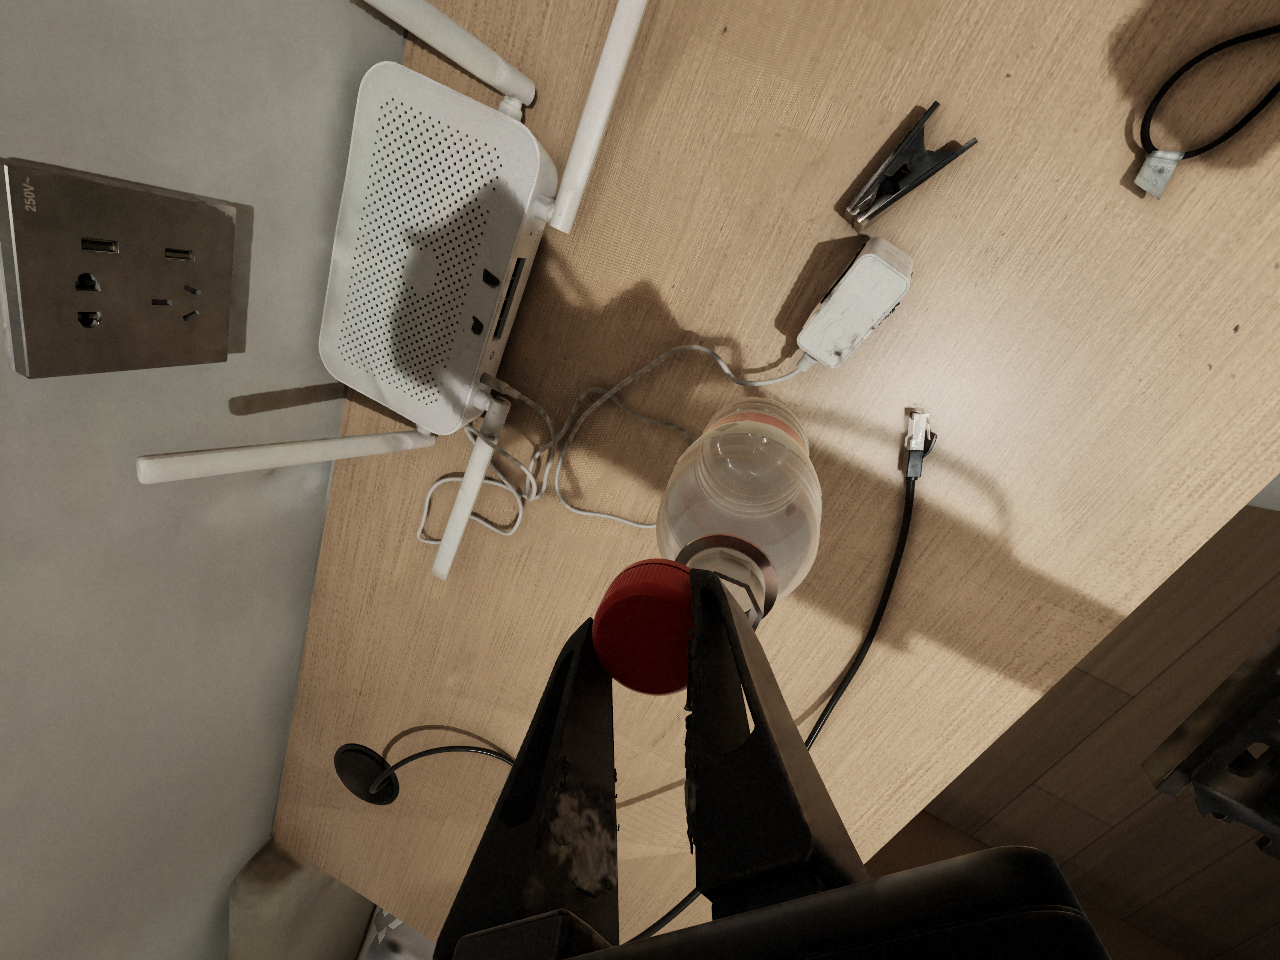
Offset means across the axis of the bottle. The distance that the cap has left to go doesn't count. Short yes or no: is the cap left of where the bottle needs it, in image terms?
Yes
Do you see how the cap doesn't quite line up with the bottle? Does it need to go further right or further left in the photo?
It needs to go further right.
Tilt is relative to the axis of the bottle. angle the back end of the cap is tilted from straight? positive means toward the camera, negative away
+6°
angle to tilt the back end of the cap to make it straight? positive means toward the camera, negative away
-6°
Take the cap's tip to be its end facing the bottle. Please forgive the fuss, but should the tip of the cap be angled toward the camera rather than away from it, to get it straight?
Yes
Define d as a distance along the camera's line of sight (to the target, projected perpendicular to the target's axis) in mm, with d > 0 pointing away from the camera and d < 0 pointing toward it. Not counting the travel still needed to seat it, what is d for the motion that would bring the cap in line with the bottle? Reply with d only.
0.8
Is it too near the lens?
Yes
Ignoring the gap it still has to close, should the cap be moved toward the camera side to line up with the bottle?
No
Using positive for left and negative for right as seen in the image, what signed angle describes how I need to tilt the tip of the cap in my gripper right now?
-2°
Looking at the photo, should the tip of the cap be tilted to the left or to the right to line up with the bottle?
To the right.
